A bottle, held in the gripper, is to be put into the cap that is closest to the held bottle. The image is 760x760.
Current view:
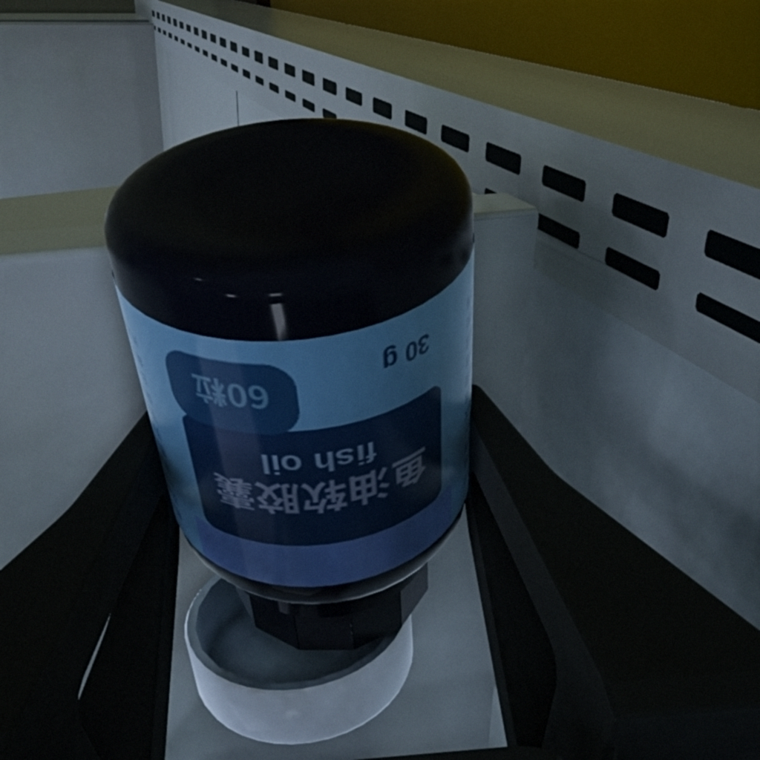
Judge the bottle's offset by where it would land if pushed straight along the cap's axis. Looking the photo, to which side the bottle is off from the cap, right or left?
Right
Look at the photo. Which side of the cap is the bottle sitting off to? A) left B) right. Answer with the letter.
B
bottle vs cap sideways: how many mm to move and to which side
7.7 mm, left
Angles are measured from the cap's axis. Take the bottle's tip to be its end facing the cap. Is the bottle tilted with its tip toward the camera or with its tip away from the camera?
It's tilted 11° with its tip away from the camera.
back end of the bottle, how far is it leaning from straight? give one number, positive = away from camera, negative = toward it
-11°
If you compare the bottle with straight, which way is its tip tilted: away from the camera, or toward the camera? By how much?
Away from the camera, 11 degrees
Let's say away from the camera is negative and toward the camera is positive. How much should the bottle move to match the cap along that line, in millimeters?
+3.5 mm
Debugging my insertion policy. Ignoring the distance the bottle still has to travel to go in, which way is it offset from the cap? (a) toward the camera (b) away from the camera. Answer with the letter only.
b
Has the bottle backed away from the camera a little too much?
Yes
